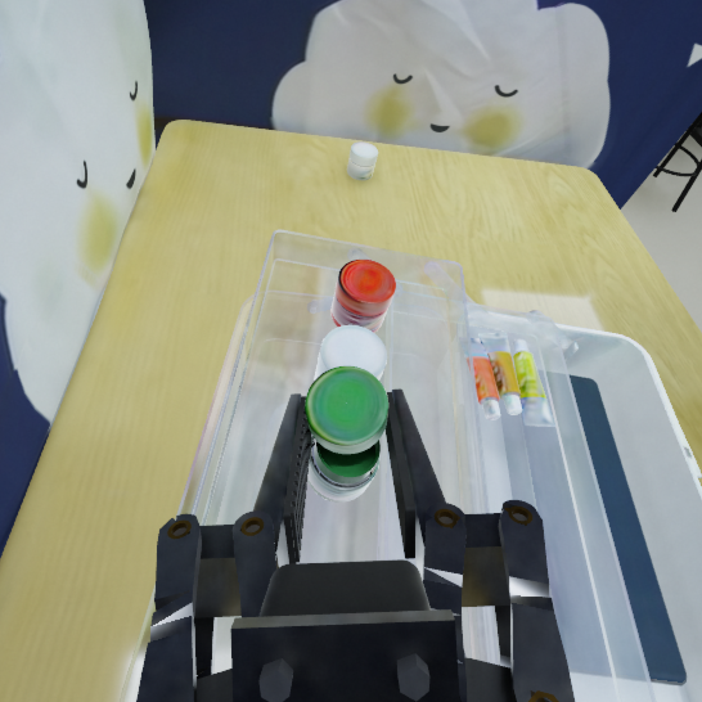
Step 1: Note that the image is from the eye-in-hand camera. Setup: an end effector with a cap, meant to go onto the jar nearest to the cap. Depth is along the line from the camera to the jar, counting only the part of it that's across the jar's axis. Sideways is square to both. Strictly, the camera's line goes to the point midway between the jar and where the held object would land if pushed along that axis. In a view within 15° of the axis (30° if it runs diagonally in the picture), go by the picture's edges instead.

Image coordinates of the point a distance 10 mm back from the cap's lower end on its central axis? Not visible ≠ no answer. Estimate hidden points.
(346, 404)

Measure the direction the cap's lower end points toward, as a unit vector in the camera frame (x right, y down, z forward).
[0.05, 0.55, 0.83]

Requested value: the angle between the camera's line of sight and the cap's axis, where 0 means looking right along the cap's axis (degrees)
20

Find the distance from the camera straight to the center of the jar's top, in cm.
19.8 cm

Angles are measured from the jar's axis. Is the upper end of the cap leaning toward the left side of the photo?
Yes

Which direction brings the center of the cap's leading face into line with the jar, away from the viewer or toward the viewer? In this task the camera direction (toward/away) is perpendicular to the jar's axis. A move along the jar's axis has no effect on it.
Toward

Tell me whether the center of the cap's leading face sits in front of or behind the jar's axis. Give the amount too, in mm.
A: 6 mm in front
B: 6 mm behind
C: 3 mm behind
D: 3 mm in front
B

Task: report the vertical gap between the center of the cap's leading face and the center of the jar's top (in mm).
14

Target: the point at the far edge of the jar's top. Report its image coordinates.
(359, 416)

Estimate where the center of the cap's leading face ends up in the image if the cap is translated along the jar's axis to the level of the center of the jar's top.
(342, 426)

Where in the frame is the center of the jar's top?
(348, 444)

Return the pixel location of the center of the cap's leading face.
(347, 413)

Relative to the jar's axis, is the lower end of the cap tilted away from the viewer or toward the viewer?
Away
